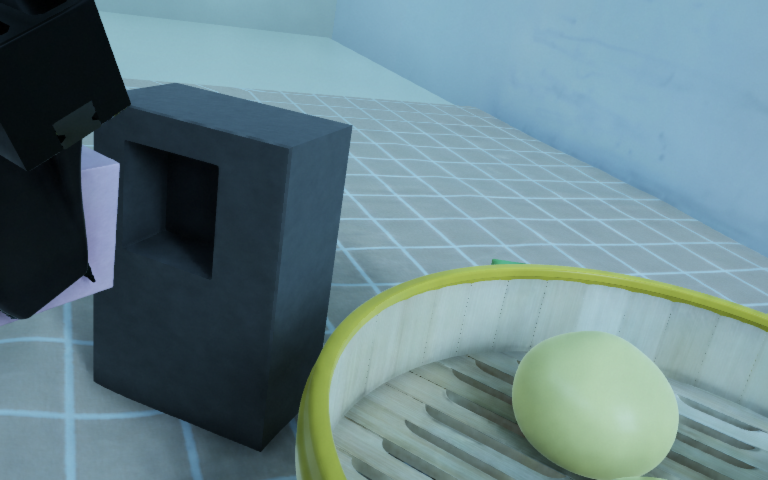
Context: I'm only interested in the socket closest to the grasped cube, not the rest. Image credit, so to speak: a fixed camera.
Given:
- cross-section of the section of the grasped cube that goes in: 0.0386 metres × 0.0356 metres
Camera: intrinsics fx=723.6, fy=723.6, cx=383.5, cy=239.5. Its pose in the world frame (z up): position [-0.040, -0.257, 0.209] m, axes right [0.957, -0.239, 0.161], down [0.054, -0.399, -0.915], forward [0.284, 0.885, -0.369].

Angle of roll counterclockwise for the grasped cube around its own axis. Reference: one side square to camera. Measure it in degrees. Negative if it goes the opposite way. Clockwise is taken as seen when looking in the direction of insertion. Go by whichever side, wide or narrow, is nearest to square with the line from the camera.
-28

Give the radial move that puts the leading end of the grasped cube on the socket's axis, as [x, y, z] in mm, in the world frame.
[3.5, -2.6, -10.3]

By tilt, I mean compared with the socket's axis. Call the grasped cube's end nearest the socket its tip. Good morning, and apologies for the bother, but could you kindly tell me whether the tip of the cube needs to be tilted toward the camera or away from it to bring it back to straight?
Away

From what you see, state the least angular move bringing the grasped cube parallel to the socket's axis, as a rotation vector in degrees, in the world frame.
[0, 0, 10]

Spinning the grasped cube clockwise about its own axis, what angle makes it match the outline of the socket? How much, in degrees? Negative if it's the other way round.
-4

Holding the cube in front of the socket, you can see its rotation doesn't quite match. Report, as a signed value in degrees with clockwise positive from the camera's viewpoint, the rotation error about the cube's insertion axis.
+4 degrees

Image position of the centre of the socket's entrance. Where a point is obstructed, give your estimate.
[168, 210]

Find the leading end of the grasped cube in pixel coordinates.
[77, 204]

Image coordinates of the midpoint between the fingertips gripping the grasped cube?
[12, 256]

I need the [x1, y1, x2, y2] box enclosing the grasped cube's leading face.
[37, 121, 123, 287]

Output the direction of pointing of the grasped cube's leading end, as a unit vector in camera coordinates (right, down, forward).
[0.53, -0.23, 0.82]

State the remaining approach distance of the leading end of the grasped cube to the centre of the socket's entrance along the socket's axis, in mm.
36.0 mm

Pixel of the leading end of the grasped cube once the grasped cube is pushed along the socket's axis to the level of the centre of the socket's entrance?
[158, 177]

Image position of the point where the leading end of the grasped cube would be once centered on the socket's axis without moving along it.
[89, 241]

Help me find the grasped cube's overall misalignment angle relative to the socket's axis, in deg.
10°
